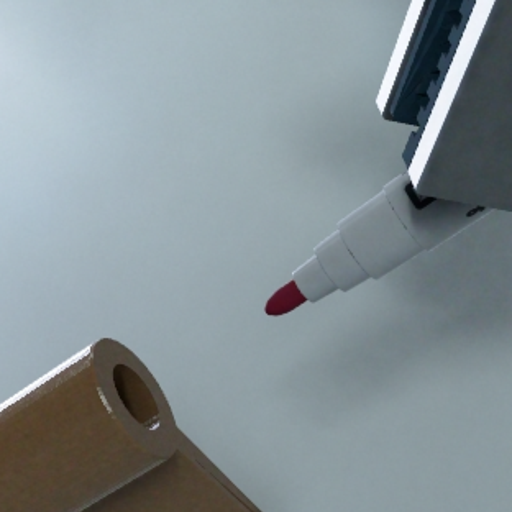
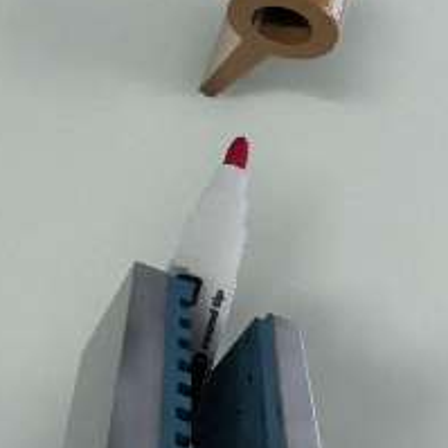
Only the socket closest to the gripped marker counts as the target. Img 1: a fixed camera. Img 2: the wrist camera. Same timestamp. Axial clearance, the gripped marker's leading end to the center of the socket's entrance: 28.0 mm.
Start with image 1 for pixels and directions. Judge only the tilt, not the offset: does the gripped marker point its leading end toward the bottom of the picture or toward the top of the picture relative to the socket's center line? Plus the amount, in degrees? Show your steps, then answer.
Leading end at [266, 312]
30 mm back along its center line: [423, 207]
If it were straight, that would be at [426, 211]
The difference has a component of 5.1 px toward the top of the picture
At about 6.55 px/mm, that's 5.1 / 6.55 = 0.8 mm
Its back end leans asin(0.8 / 30) = 2° that way, so its leading end points toward the bottom of the picture
=> down, 2°
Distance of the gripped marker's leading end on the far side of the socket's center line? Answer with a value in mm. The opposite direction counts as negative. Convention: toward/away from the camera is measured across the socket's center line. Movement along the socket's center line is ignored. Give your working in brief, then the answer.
Image 1: leading end at [266, 312], socket at [136, 396]
Image 2: leading end at [242, 137], socket at [281, 26]
Let g be the gap along the axis, d the offset away from image 1's camera, and s the offset downward in image 1
s ≈ -0.4 mm
In image 1 it looks 25.1 mm out along the axis: 0.92 g + 0.39 d = 25.1
In image 2 it looks -0.8 mm across the axis (right is positive): 0.61 d - 0.79 s = -0.8
Solving: g = 28.1 mm, d = -1.8 mm
=> -1.8
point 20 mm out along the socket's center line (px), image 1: [230, 337]
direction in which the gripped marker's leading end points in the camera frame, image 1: [-0.76, 0.54, 0.35]
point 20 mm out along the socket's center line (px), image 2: [256, 106]
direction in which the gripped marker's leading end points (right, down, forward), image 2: [0.28, -0.93, 0.23]
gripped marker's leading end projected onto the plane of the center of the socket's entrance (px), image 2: [279, 20]
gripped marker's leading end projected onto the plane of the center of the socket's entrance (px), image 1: [132, 396]
